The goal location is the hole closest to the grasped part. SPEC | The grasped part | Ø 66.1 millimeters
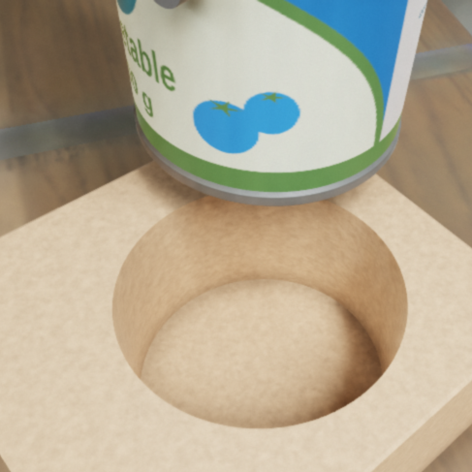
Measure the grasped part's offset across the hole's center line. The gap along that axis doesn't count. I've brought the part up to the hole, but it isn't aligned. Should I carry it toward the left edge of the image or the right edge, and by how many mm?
The left edge, 1.7 mm

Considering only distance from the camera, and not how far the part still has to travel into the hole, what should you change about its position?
Move it closer to the camera

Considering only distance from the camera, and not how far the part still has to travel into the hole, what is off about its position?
It is too far from the camera

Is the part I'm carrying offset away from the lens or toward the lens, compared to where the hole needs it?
It's offset away from the lens.
